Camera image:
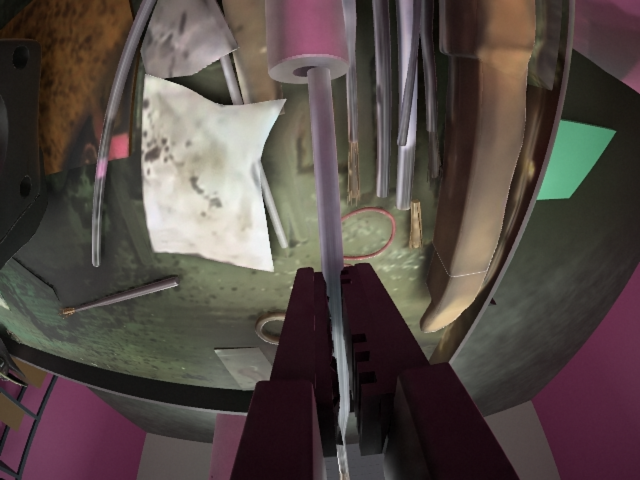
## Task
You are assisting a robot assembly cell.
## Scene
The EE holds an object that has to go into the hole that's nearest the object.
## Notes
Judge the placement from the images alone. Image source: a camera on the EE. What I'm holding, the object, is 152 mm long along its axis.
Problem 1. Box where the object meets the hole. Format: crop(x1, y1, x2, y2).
crop(260, 10, 410, 160)
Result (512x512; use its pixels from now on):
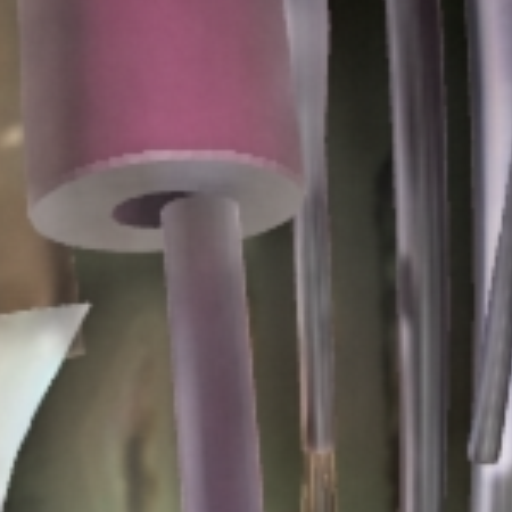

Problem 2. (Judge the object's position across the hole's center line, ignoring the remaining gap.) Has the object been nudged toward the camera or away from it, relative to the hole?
Toward it

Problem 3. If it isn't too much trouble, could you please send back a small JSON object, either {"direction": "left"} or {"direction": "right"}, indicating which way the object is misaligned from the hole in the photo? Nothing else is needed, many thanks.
{"direction": "right"}

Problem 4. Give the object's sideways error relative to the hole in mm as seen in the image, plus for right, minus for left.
+2.0 mm

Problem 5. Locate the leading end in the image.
(199, 208)

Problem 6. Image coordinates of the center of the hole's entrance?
(167, 210)

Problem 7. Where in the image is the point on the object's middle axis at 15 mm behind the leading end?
(218, 433)

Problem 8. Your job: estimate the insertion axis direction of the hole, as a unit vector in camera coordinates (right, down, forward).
[-0.08, -0.97, -0.24]

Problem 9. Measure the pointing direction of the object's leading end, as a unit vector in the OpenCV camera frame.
[-0.08, -0.97, -0.22]

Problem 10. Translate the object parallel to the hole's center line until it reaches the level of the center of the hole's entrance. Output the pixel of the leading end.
(198, 197)

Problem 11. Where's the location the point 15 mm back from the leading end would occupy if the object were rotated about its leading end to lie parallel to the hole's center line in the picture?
(218, 434)
